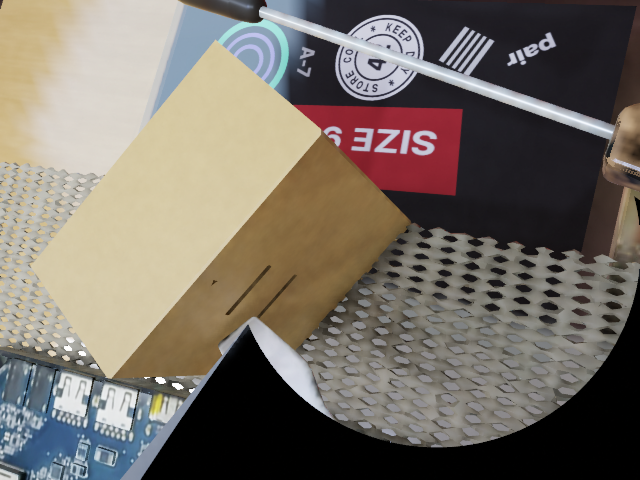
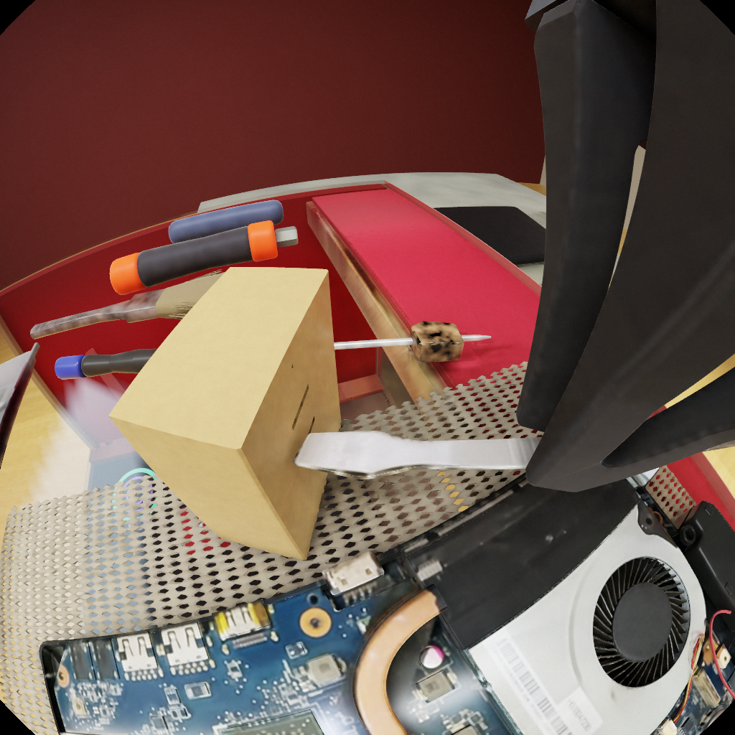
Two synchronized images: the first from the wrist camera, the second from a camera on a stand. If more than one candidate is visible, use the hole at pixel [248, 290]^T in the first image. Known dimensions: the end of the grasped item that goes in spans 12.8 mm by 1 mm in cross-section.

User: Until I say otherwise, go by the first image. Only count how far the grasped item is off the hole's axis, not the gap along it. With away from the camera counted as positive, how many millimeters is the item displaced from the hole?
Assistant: 6.7 mm

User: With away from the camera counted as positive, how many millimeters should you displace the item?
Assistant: -6.7 mm

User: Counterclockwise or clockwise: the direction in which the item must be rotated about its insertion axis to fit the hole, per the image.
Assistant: counterclockwise

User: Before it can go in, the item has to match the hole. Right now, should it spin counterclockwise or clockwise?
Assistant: counterclockwise

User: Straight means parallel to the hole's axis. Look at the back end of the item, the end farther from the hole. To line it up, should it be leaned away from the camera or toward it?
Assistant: Away

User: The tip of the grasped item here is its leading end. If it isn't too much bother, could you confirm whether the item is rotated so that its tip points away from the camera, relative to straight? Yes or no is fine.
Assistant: Yes

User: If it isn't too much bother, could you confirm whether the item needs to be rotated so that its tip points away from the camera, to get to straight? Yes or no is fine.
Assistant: No

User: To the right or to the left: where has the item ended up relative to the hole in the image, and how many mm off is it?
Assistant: To the left, 7.2 mm

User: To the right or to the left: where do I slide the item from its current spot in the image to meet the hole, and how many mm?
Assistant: To the right, 7.2 mm

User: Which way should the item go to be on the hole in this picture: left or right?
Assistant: right
